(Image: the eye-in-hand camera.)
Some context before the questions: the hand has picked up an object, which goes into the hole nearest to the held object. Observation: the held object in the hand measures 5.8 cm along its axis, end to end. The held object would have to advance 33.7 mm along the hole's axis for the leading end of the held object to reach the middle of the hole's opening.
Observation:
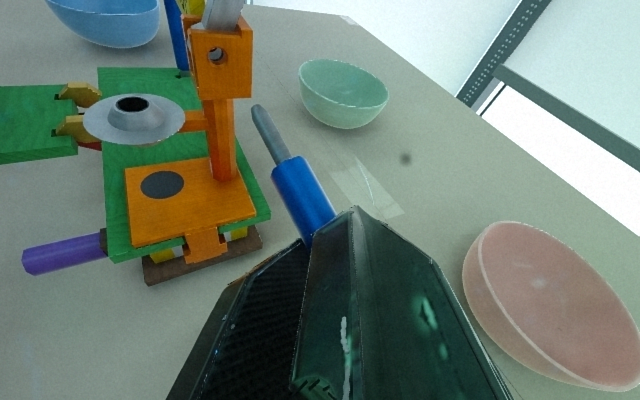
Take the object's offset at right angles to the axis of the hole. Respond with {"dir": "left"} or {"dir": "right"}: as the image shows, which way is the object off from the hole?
{"dir": "right"}

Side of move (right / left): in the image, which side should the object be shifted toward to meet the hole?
Left

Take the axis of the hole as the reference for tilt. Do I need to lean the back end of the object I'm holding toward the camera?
Yes.

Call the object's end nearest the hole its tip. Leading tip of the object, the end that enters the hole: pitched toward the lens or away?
Toward the lens

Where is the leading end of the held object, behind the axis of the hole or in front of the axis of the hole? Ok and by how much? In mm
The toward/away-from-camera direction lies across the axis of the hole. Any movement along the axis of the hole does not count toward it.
Behind, 2 mm

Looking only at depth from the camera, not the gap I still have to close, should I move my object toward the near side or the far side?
Toward the near side.

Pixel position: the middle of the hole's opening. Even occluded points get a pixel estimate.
(217, 57)

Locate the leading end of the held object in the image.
(255, 107)

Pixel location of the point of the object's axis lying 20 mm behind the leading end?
(281, 156)

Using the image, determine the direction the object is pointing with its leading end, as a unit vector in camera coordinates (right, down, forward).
[-0.47, -0.86, 0.20]

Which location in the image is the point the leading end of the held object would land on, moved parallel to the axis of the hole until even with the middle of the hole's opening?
(228, 58)

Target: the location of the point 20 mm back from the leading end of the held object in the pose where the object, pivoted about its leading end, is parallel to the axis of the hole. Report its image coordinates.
(277, 146)

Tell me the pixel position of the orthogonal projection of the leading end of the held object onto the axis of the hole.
(243, 107)

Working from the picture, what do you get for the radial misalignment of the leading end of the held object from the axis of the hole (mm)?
4 mm

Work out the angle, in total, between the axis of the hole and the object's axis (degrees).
16 deg
